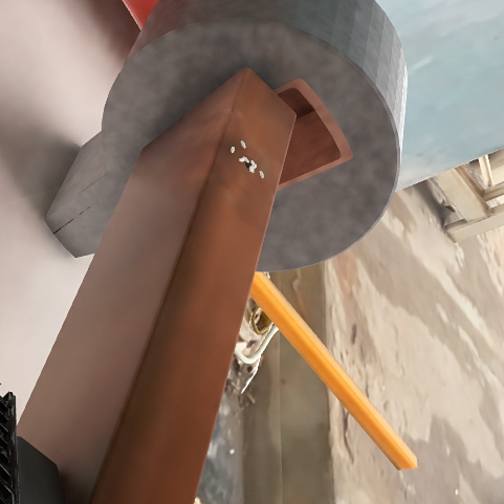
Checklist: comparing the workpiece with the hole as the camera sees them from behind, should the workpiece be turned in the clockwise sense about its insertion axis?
Yes

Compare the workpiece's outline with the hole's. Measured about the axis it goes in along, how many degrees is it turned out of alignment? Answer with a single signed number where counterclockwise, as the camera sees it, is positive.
+12 degrees

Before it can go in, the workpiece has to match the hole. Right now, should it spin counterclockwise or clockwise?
clockwise

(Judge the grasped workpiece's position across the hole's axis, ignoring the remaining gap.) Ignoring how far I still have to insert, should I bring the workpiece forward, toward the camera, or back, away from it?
I should bring it back.

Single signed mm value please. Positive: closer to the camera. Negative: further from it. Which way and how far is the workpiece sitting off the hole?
5.2

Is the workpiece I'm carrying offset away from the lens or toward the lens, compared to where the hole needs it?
It's offset toward the lens.

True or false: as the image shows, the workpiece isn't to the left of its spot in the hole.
False

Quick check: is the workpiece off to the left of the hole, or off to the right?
It's off to the left.
